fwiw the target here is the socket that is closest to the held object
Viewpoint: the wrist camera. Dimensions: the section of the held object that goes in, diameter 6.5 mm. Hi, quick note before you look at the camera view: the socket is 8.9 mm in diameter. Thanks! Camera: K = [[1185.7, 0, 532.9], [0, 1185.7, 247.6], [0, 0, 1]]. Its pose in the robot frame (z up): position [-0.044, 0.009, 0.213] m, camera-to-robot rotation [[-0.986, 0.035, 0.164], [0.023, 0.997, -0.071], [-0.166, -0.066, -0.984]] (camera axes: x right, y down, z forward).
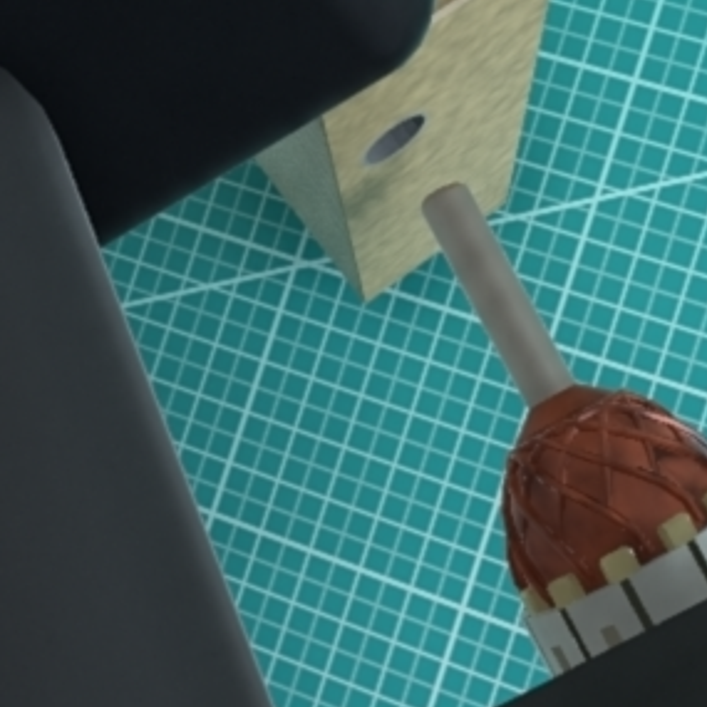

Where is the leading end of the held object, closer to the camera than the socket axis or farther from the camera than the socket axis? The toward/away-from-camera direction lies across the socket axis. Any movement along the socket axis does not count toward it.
farther
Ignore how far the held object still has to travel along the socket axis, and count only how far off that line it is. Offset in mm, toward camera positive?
-4 mm
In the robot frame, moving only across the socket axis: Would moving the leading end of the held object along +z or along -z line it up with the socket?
+z
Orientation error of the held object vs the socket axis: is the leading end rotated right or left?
right
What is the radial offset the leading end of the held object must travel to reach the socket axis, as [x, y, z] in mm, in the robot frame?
[-0.1, -0.1, 3.9]
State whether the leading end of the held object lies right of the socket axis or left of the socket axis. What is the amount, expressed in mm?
0 mm
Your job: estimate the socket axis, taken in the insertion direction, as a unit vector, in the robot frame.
[0.60, -0.80, 0.00]
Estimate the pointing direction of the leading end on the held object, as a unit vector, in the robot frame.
[0.47, -0.88, 0.01]
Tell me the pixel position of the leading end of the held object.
(440, 192)
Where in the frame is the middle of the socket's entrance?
(395, 139)
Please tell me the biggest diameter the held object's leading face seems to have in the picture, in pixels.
54 px
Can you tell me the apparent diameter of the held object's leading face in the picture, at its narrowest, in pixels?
11 px
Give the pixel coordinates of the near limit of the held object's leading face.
(436, 187)
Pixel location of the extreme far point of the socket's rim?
(401, 148)
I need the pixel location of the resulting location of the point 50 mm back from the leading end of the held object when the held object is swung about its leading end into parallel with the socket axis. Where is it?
(698, 520)
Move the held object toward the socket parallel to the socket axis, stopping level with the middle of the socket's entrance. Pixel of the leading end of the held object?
(403, 144)
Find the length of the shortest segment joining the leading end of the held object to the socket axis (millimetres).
4 mm
